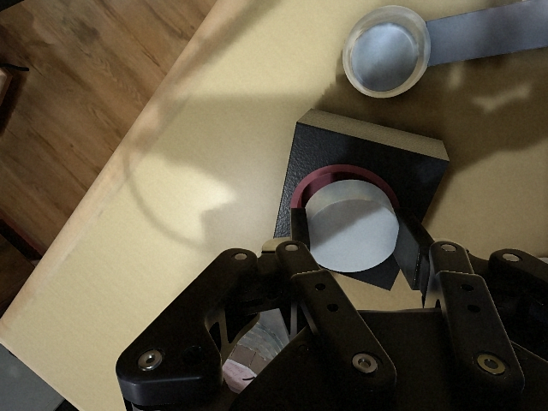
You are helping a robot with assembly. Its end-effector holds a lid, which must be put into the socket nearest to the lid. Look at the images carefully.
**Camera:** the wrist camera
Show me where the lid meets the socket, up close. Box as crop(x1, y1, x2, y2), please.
crop(230, 110, 440, 320)
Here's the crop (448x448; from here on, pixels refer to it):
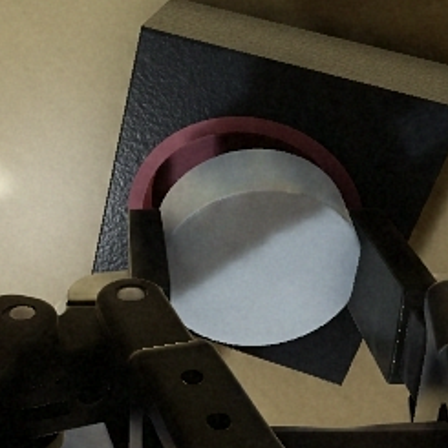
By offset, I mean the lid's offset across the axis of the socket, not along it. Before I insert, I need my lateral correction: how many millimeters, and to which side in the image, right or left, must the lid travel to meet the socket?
2 mm, left
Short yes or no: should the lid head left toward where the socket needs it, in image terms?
Yes
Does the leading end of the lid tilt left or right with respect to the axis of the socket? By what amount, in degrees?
Left, 15.8°
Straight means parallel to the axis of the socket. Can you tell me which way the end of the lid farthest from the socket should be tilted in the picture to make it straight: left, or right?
Left
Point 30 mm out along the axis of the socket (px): (220, 292)
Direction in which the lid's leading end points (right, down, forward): [0.05, -0.56, 0.83]
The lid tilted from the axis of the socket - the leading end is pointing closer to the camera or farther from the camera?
Closer
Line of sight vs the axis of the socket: 29.2°
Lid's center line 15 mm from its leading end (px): (257, 269)
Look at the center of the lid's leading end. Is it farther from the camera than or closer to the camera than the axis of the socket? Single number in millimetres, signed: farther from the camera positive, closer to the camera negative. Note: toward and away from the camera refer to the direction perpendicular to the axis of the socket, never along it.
-4
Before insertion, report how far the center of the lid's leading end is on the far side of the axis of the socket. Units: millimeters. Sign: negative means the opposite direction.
-4
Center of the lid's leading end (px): (249, 229)
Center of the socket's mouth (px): (240, 226)
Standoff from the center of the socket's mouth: 7 mm
